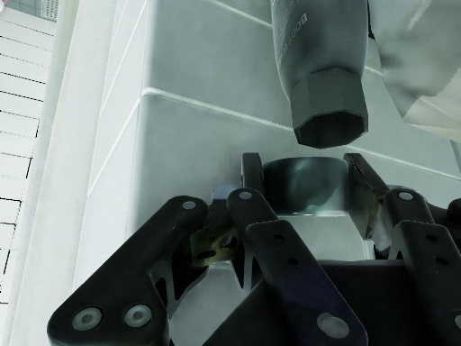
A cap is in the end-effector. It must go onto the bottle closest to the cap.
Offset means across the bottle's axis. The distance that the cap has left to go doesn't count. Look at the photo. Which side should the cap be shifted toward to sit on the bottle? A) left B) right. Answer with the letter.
B
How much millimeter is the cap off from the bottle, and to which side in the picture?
12.9 mm to the left
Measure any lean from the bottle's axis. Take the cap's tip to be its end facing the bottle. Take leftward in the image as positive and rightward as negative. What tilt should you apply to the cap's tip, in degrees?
6°
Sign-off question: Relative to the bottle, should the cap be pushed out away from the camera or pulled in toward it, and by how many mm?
In toward the camera, 6.6 mm
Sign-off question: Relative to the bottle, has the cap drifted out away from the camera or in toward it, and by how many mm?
Out away from the camera, 6.6 mm
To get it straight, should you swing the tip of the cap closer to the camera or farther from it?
farther
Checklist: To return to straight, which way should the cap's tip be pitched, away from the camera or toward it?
The tip should be pitched 18° away from the camera.
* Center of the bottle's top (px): x=331, y=131
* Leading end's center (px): x=304, y=161
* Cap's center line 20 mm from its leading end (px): x=305, y=208
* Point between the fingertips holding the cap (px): x=299, y=170
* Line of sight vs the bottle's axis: 60°
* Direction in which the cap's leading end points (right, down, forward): [-0.01, -0.99, 0.10]
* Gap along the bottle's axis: 9.1 mm
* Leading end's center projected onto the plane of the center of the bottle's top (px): x=301, y=143
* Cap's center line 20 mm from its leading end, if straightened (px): x=309, y=205
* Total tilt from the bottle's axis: 19°
